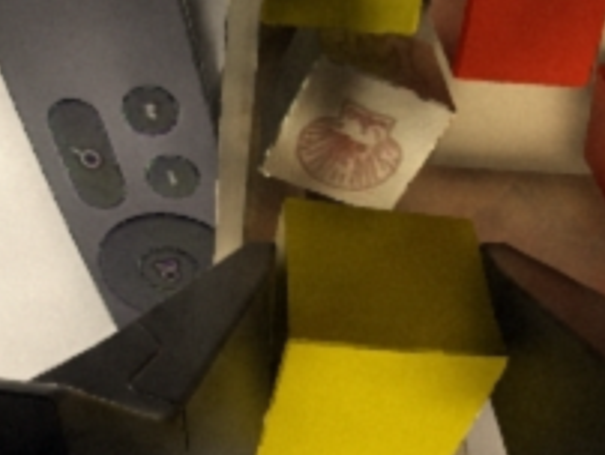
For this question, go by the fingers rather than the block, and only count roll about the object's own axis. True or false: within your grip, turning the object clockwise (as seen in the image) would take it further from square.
True

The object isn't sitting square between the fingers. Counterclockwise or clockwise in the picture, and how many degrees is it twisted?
Clockwise, 11°

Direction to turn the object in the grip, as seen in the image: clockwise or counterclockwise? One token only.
counterclockwise

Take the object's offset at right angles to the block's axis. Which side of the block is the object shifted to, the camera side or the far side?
The far side, 1.9 mm.

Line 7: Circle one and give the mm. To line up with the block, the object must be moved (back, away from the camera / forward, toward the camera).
Forward, toward the camera, 1.9 mm

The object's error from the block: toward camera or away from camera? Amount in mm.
Away from camera, 1.9 mm.

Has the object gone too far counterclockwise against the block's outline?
Yes

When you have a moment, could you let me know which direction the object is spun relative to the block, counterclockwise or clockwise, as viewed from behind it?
Counterclockwise

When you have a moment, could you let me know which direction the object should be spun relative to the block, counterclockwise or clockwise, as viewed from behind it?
Clockwise

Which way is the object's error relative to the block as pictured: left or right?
Left

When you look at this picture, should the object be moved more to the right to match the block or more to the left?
right

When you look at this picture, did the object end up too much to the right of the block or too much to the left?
left
